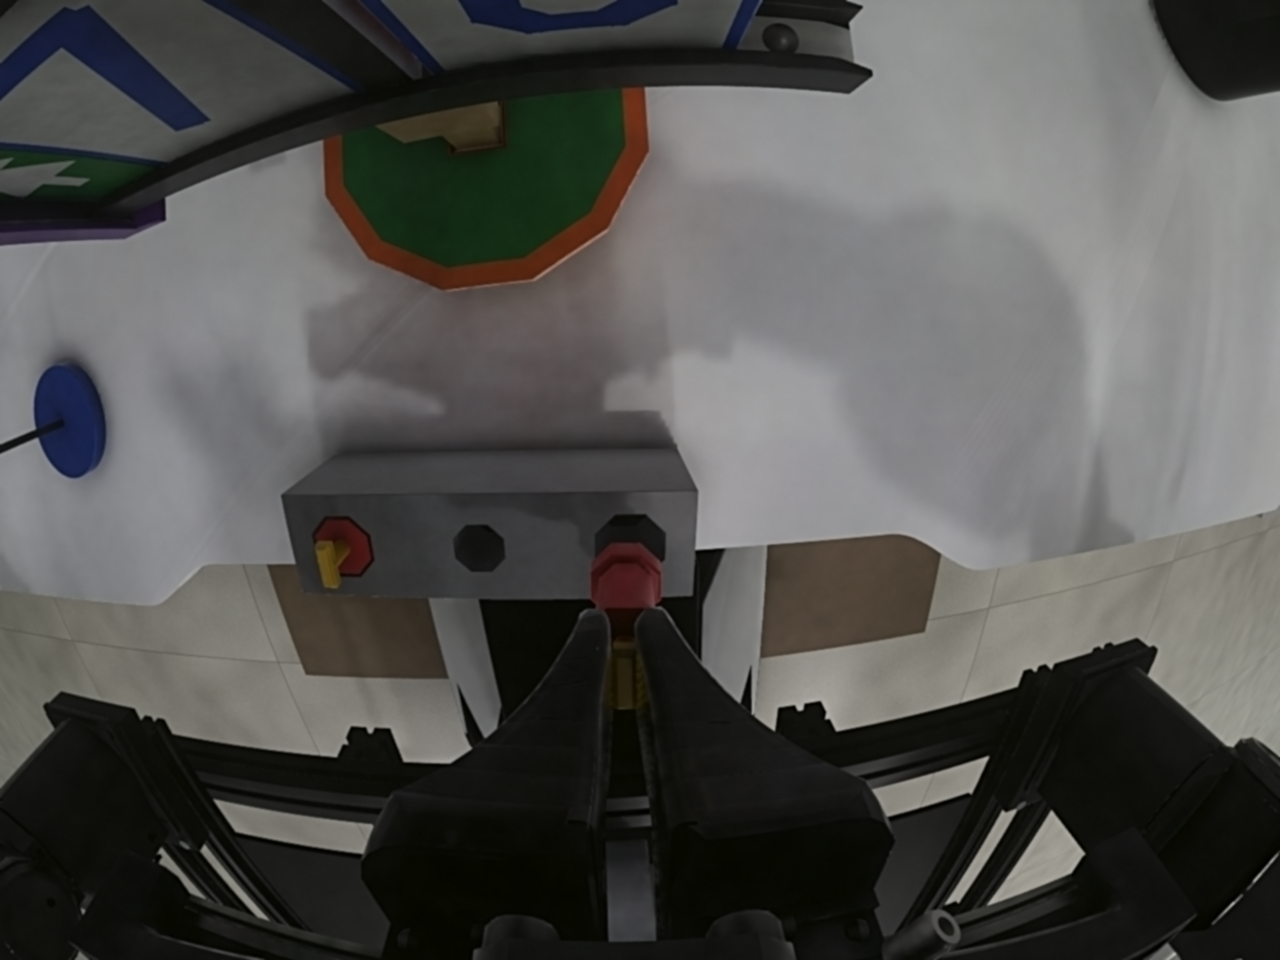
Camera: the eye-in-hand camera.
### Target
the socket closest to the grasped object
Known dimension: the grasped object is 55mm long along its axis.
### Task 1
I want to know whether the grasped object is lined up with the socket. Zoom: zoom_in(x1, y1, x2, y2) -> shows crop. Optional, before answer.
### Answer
zoom_in(490, 460, 790, 760)
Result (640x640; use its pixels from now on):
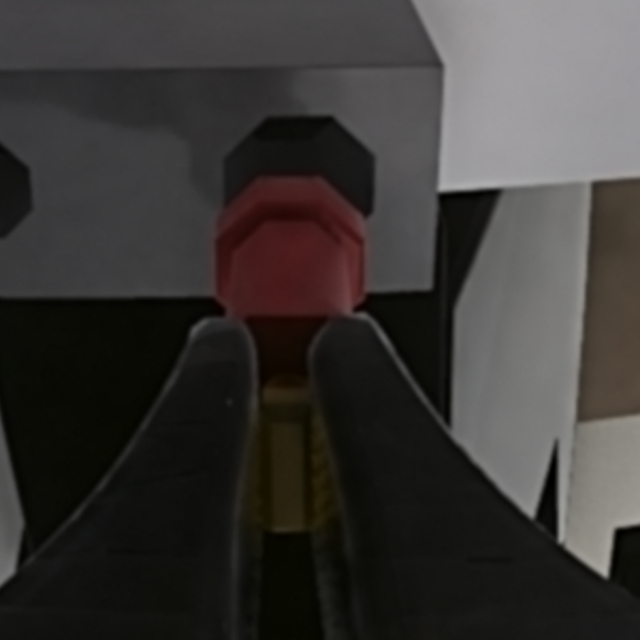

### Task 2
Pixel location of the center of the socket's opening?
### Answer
[299, 186]

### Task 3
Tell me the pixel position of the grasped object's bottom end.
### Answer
[290, 241]

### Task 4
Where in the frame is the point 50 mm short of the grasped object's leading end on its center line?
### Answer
[287, 449]

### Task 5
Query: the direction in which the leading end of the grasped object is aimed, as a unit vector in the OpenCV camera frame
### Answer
[-0.02, -0.25, 0.97]

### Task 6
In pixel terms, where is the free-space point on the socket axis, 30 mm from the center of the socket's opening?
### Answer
[314, 295]

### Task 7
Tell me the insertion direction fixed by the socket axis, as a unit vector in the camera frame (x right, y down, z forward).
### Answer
[-0.08, -0.33, 0.94]

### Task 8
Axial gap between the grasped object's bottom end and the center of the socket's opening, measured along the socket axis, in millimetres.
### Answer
12.6 mm

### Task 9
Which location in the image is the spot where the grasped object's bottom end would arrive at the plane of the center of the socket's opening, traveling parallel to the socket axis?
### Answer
[285, 198]

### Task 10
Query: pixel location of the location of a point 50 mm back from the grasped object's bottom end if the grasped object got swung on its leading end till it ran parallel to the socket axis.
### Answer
[318, 484]

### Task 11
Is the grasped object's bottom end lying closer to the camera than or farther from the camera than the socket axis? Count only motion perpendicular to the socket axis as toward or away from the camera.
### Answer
farther

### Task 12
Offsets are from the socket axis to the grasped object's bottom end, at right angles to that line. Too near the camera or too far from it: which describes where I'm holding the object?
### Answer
Too far from it.

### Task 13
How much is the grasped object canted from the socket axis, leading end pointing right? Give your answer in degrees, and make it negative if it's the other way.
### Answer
3

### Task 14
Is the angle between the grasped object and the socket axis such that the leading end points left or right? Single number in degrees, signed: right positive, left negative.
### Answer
3

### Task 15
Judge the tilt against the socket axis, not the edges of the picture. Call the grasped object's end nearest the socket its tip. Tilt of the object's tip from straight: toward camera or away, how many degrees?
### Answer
Away, 5°

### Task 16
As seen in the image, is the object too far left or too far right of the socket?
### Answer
Too far left

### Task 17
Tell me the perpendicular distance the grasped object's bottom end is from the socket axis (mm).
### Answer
2.8 mm
